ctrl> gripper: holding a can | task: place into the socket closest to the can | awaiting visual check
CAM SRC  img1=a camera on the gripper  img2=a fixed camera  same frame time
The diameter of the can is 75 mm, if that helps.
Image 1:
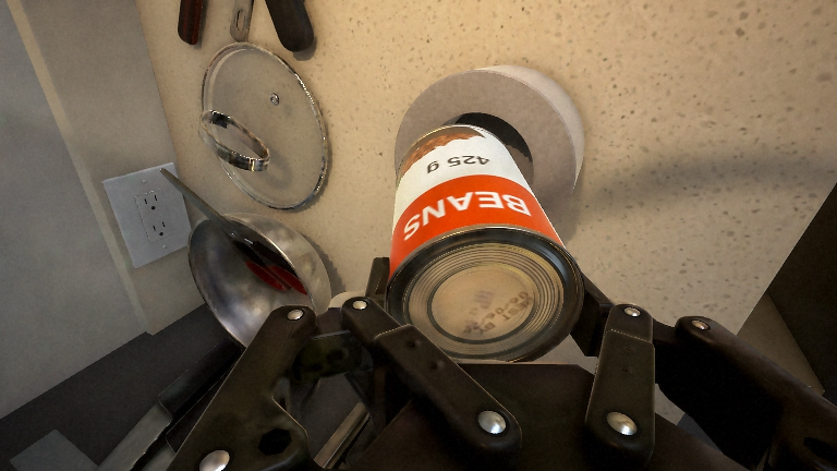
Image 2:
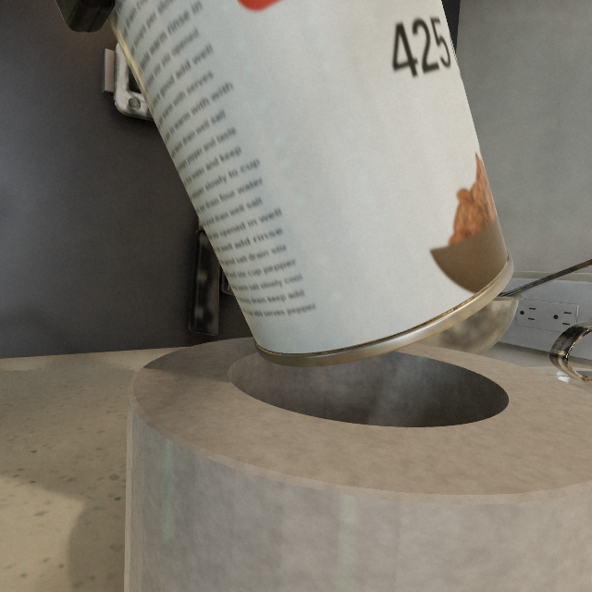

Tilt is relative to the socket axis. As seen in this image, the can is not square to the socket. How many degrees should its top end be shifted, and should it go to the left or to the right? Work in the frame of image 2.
22 degrees, to the right
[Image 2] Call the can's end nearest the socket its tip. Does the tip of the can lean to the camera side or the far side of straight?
It leans to the far side, by 16°.
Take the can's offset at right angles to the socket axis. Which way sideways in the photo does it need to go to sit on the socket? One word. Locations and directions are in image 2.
left
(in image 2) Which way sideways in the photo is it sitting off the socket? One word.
right
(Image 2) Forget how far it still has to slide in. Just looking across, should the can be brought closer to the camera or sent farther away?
closer
